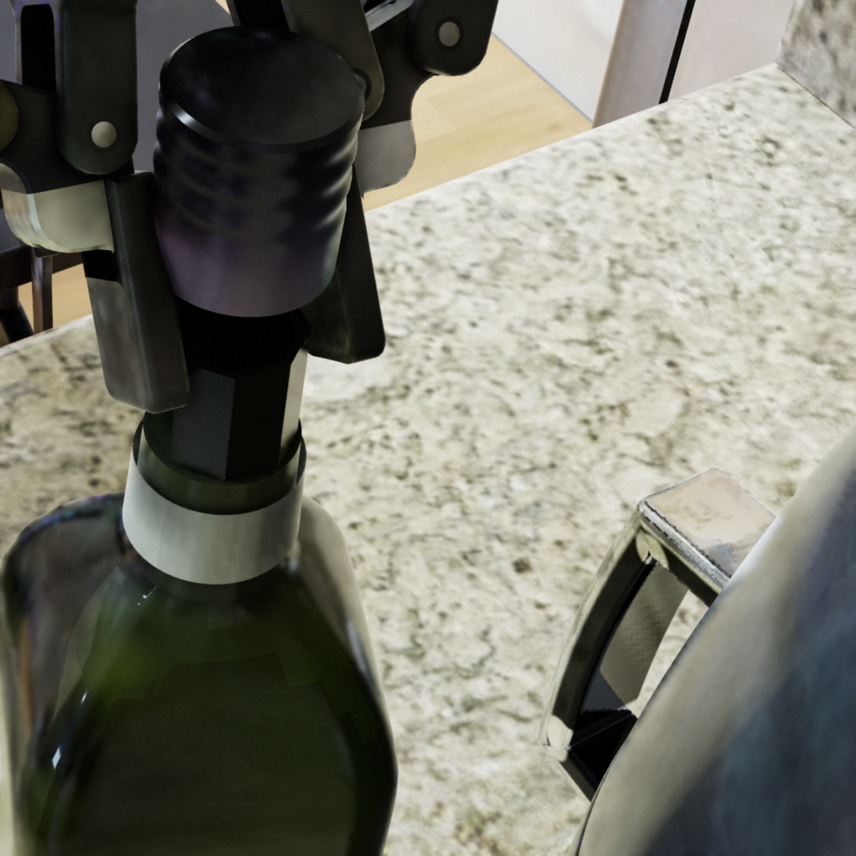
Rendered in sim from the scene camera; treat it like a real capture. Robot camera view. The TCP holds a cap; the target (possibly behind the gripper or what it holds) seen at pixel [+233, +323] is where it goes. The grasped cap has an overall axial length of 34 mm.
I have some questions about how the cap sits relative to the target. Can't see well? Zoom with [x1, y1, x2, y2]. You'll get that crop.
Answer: [0, 20, 430, 450]
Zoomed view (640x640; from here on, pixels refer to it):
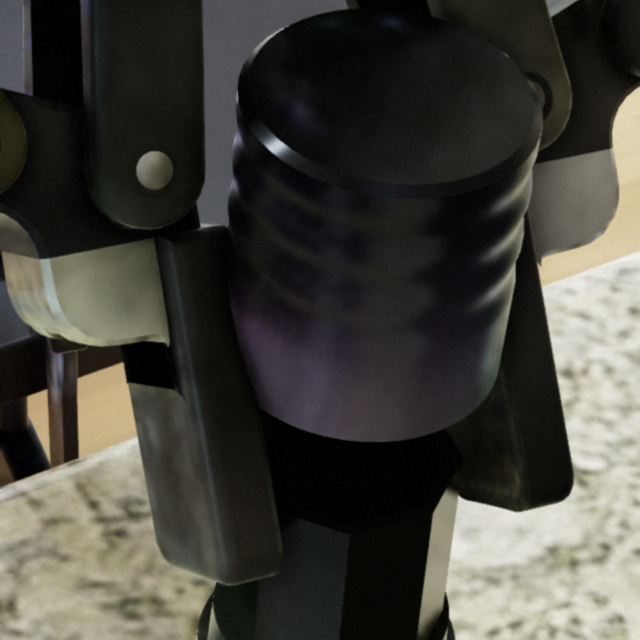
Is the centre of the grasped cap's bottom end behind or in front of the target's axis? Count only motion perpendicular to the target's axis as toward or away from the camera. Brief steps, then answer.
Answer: Lower end at (358, 343), target at (347, 451)
Gap along the axis ≈ 13.4 mm
Pushed straight on, it lands at (349, 433)
Its miss has a component of 17.8 px away from the viewer
Scale that way ≈ 6.14 px/mm
Offset = 17.8 / 6.14 = 2.9 mm
Answer: Behind
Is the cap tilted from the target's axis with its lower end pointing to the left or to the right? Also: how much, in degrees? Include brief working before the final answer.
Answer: Lower end at (358, 343)
30 mm back along its center line: (386, 124)
If it were straight, that would be at (380, 122)
The difference has a component of 6.5 px to the right
At about 9.89 px/mm, that's 6.5 / 9.89 = 0.7 mm
Its top leans asin(0.7 / 30) = 1° that way, so its lower end points to the left
Answer: Left, 1 deg
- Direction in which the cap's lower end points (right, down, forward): [-0.16, 0.68, 0.71]
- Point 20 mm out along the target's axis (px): (361, 315)
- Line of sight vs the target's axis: 47 deg
